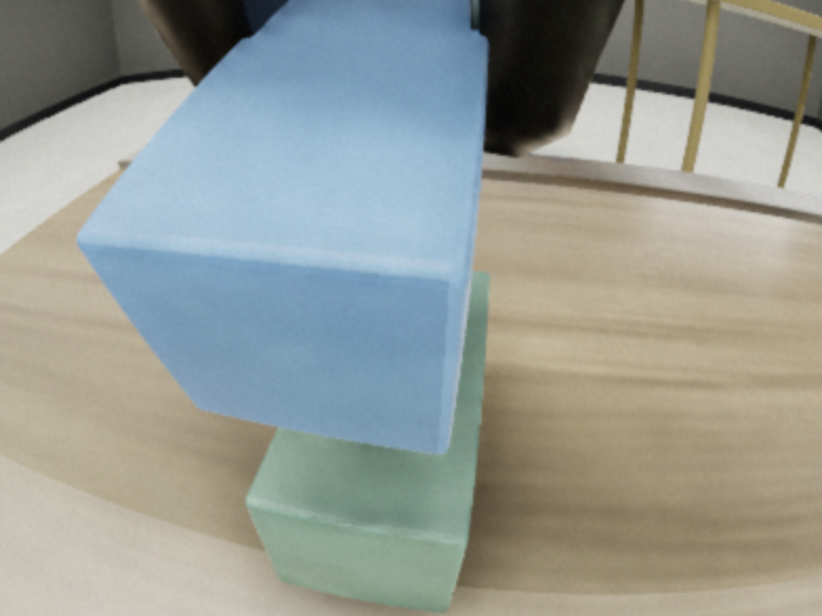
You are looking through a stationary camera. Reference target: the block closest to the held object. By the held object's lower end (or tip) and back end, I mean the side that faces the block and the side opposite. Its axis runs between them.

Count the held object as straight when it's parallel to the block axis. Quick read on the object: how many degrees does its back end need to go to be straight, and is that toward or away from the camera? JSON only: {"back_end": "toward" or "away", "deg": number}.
{"back_end": "away", "deg": 17}
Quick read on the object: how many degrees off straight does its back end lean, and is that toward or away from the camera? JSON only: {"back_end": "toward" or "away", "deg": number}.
{"back_end": "toward", "deg": 17}
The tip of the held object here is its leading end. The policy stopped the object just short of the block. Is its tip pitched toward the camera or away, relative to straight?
Its tip is pitched away from the camera.
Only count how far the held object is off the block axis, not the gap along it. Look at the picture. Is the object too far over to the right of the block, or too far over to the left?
left
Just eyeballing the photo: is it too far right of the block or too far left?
It's too far left.
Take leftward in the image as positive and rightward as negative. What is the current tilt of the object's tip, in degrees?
-3°
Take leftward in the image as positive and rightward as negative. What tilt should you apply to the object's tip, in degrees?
3°
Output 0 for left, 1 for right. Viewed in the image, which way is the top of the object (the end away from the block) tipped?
0
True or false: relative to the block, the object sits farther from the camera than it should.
True
